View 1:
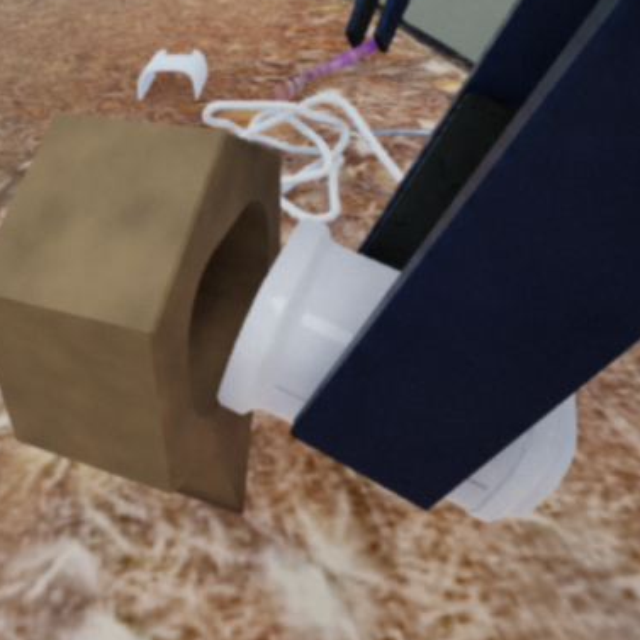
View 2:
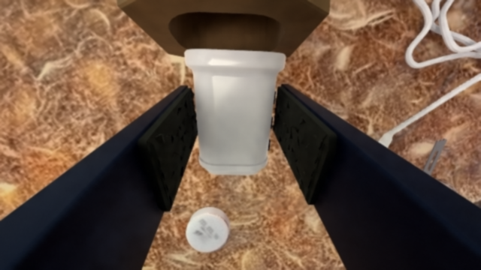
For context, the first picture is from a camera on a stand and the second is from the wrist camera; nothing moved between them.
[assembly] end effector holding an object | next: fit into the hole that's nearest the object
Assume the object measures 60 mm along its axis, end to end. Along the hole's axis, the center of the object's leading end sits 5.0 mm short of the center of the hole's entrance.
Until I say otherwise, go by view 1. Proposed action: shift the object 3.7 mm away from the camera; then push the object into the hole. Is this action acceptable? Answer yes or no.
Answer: No. That move goes the wrong way. Tilt the object's rear end 13° up in the image and 10° towards the camera, pivoting on its leading end. Shift the object 3.7 mm towards the camera. Then slide it straight in.
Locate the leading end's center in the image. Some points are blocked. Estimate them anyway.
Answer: (261, 306)
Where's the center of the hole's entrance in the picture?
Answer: (234, 305)
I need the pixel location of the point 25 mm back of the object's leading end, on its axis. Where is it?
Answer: (373, 357)
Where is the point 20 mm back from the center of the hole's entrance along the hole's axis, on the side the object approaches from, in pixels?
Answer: (328, 324)
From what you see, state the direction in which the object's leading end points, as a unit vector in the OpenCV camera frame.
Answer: [-0.89, -0.40, 0.23]
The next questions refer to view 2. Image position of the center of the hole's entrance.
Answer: (228, 39)
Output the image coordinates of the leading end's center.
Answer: (235, 53)
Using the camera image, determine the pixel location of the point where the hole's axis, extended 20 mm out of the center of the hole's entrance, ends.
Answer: (227, 86)
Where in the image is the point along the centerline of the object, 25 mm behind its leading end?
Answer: (234, 107)
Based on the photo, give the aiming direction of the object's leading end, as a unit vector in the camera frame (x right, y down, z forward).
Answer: [0.04, -0.92, -0.39]
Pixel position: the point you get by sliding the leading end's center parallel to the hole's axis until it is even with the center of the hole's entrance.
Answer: (235, 41)
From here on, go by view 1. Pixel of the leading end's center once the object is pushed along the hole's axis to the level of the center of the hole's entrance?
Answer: (239, 301)
